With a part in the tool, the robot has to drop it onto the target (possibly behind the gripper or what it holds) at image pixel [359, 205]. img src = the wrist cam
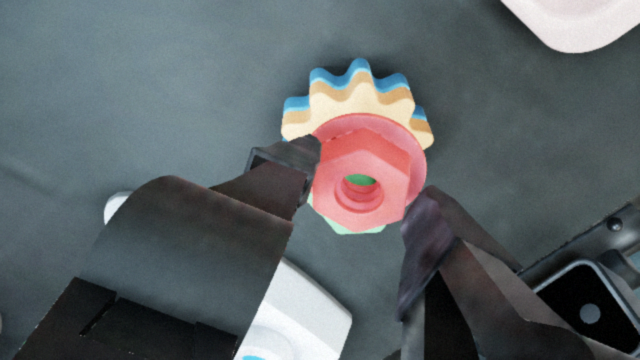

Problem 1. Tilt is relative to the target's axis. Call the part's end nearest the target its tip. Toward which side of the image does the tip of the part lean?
Right
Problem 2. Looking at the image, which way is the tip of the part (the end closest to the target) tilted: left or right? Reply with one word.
right
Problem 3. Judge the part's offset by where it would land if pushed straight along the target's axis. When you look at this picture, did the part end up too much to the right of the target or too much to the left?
right
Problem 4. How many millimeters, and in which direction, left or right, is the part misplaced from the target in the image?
3 mm, right
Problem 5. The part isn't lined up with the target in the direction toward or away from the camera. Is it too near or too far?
Too near
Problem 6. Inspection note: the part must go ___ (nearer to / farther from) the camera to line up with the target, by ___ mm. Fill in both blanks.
Farther from, 18 mm
